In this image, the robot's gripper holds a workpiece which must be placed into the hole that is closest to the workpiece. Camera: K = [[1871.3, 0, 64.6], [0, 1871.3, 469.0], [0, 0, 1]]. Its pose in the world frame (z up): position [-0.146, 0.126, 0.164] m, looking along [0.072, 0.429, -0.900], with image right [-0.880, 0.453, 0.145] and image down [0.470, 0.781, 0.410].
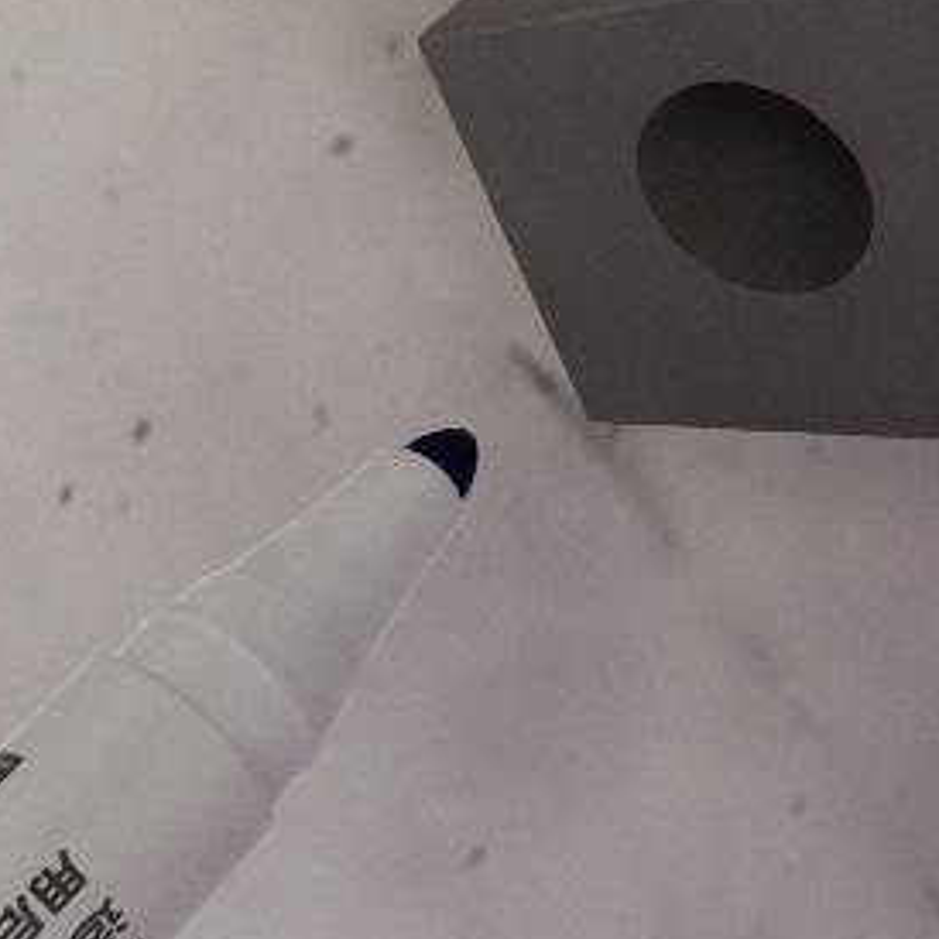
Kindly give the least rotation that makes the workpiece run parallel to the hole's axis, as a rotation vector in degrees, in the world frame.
[0, 0, 0]

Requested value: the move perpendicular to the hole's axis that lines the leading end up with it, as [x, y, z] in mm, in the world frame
[-2.9, -1.1, 4.5]

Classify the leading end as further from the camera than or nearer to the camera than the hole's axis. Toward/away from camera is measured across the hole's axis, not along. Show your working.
Leading end at [471, 433], hole at [750, 190]
Gap along the axis ≈ 23.6 mm
Pushed straight in, it lands at [679, 208]
Its miss has a component of 58.0 px further from the camera
Scale that way ≈ 11.83 px/mm
Offset = 58.0 / 11.83 = 4.9 mm
So: further

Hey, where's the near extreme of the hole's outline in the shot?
[819, 117]

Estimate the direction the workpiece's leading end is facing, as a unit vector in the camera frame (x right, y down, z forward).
[0.66, -0.62, 0.42]

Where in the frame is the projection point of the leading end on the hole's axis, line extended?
[538, 424]
